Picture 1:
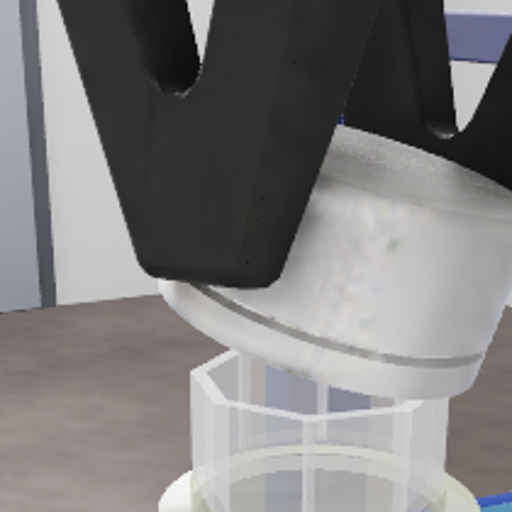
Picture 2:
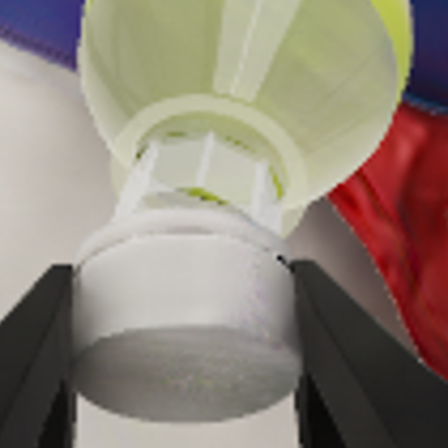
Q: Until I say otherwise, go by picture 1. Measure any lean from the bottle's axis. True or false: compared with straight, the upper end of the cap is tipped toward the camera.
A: True
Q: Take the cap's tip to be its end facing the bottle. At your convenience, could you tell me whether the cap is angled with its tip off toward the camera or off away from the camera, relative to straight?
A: Away
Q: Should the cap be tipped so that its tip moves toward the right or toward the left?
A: Its tip should move toward the right.
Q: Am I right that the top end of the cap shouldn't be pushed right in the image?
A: Yes
